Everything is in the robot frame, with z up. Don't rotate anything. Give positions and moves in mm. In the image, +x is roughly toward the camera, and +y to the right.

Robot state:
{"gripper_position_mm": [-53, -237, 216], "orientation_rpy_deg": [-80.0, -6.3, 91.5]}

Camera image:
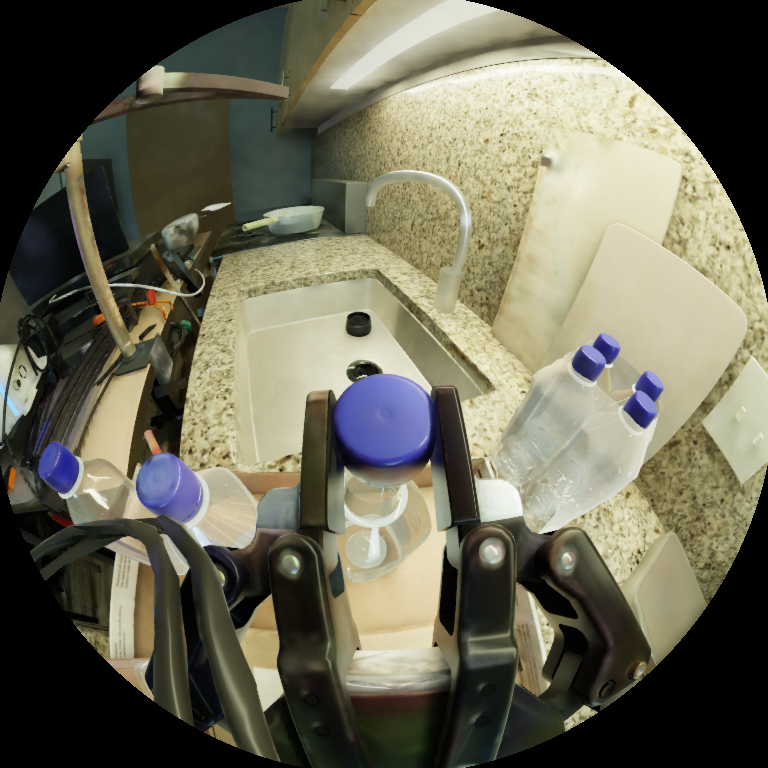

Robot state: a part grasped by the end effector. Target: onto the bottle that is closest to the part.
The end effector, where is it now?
[-53, -237, 216]

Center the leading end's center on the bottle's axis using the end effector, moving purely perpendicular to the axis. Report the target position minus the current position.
[0, -3, 0]
